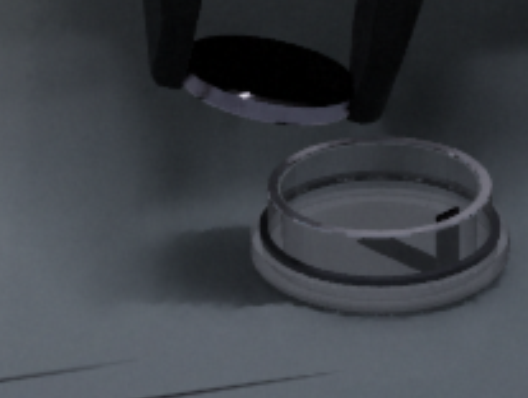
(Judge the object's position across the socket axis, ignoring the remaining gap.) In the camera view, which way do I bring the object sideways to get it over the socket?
To the right

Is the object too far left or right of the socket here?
left

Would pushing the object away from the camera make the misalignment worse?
No

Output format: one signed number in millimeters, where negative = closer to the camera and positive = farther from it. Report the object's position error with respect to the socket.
-4.8

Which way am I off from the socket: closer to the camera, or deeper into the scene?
Closer to the camera.

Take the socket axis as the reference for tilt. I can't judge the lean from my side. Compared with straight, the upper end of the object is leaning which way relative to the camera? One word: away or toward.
away

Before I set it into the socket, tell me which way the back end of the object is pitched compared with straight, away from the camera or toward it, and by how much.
Away from the camera by 4°

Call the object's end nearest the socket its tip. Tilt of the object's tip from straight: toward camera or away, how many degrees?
Toward, 4°

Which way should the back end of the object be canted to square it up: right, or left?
It should be canted left.

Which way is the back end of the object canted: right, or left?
It's canted right.

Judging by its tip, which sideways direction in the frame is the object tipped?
Left
